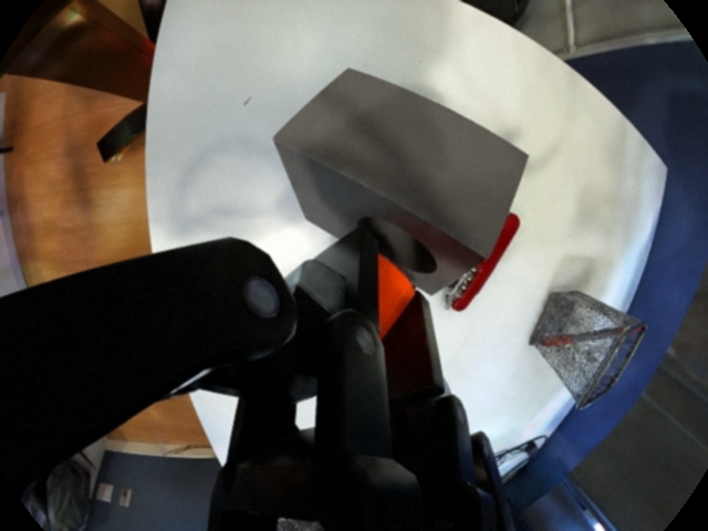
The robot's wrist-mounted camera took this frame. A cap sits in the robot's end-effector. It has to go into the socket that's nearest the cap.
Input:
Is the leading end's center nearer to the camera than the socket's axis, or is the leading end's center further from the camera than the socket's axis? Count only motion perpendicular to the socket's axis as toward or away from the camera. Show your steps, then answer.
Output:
Leading end at (380, 271), socket at (395, 247)
Gap along the axis ≈ 6.4 mm
Pushed straight in, it lands at (390, 255)
Its miss has a component of 9.8 px further from the camera
Scale that way ≈ 1.01 px/mm
Offset = 9.8 / 1.01 = 9.7 mm
Answer: Further

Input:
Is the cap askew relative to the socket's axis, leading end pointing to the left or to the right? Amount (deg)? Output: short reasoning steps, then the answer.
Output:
Leading end at (380, 271)
10 mm back along its center line: (362, 294)
If it were straight, that would be at (364, 296)
The difference has a component of 2.5 px to the left
At about 3.09 px/mm, that's 2.5 / 3.09 = 0.8 mm
Its rear end leans asin(0.8 / 10) = 5° that way, so its leading end points to the right
Answer: 5 deg right

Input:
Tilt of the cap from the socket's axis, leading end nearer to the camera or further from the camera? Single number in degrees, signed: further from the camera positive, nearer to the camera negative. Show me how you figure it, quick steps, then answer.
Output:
If it were straight, the cap would be seen about 76° from end-on
It's seen about 74° from end-on
Its rear end leans 76 - 74 = 2° nearer to the camera, so its leading end points further from the camera
Answer: +2
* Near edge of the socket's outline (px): (405, 231)
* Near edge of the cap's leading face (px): (388, 259)
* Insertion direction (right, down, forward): [0.54, -0.81, 0.21]
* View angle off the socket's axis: 70 deg
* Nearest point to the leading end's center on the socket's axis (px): (385, 264)
